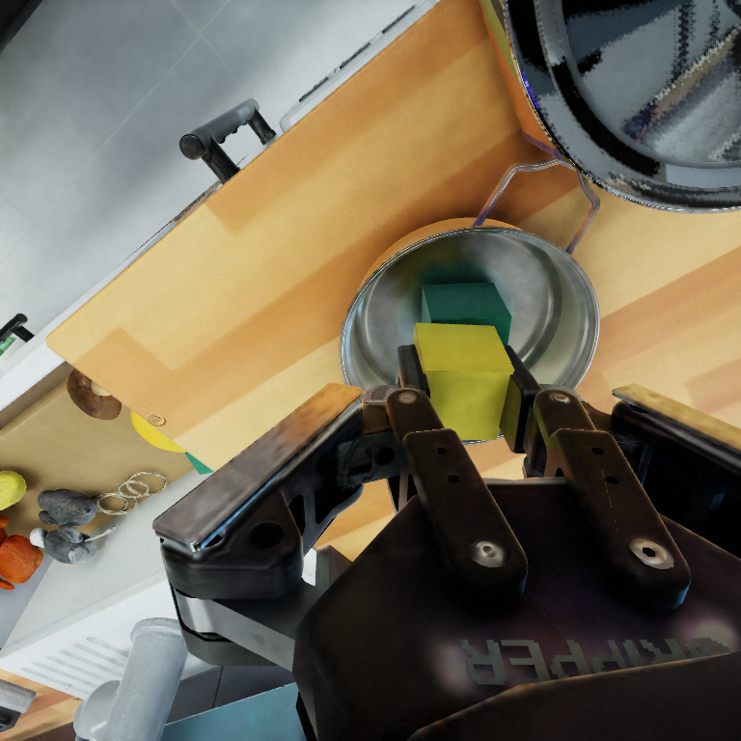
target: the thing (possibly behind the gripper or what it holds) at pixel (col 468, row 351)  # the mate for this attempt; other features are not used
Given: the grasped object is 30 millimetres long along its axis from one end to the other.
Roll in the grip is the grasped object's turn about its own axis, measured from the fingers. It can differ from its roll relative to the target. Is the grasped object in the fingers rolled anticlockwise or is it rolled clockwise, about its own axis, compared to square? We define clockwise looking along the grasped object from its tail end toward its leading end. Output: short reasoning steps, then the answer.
Across its leading end, its midline runs from (410, 355) to (486, 358)
Square in the fingers, that would run from (410, 357) to (486, 356)
So it's rolled about 3° clockwise
Answer: clockwise
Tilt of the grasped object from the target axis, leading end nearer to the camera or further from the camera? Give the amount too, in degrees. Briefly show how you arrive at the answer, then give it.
If it were straight, the grasped object would be seen about 35° from end-on
It's seen about 36° from end-on
Its tail end leans 36 - 35 = 1° further from the camera, so its leading end points nearer to the camera
Answer: 1° nearer
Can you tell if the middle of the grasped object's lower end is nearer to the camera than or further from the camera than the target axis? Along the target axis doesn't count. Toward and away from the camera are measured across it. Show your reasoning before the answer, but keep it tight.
Leading end at (448, 356), target at (468, 351)
Gap along the axis ≈ 3.6 mm
Pushed straight on, it lands at (447, 351)
Its miss has a component of 6.4 px nearer to the camera
Scale that way ≈ 2.14 px/mm
Offset = 6.4 / 2.14 = 3.0 mm
Answer: nearer
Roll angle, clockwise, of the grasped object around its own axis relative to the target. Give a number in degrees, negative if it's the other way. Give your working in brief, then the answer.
Across its leading end, its midline runs from (410, 355) to (486, 358)
Matched to the target, that would run from (409, 358) to (487, 355)
So it's rolled about 6° clockwise
Answer: 6
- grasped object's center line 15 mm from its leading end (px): (455, 381)
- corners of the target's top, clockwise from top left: (430, 319), (513, 316), (502, 381), (428, 384)
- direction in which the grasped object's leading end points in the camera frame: [-0.02, -0.59, 0.81]
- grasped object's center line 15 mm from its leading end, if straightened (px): (454, 380)
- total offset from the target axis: 8.2 mm
